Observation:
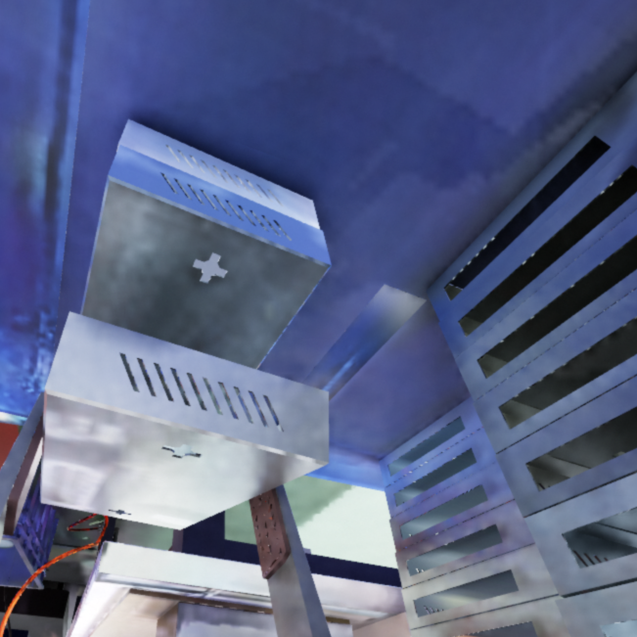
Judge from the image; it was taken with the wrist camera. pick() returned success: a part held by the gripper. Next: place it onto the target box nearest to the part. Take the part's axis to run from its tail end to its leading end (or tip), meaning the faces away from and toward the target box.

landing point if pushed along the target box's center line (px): (158, 384)
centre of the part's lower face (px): (151, 435)
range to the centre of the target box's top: 22.3 cm

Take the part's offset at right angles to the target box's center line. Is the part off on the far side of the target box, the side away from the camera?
Yes

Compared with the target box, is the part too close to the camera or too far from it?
Too far
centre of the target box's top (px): (163, 365)

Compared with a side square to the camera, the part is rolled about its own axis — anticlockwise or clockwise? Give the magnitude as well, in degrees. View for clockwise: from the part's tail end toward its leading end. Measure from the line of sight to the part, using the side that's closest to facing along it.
clockwise, 10°
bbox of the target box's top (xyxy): [56, 174, 333, 460]
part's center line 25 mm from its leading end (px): (142, 483)

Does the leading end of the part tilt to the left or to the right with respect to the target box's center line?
right

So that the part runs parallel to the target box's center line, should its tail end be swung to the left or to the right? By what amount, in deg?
right, 3°

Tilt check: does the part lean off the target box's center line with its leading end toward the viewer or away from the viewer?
toward

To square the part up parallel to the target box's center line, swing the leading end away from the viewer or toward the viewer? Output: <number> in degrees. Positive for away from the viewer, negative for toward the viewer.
13

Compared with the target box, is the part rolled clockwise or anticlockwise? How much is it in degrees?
0°
